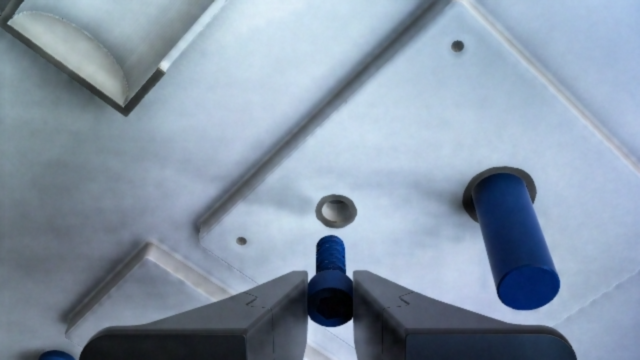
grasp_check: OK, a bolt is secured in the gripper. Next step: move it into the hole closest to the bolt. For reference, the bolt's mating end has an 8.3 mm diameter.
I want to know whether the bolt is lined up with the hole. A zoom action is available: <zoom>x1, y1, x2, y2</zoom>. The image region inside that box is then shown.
<zoom>250, 180, 430, 360</zoom>
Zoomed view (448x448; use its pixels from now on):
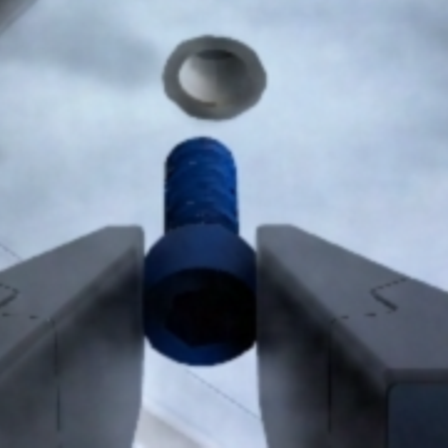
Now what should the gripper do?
Tilt the bolt's back end 7 degrees to the far side, pivoting on its leading end. Move the bolt 1.6 mm right. Then guide it straight in.
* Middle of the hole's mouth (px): [214, 78]
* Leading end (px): [200, 167]
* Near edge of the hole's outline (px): [214, 49]
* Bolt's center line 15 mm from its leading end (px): [200, 242]
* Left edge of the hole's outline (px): [178, 78]
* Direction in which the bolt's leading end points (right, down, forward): [0.01, -0.46, 0.89]
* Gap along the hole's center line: 16.6 mm
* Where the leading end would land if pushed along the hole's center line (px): [201, 81]
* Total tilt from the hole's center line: 7 degrees
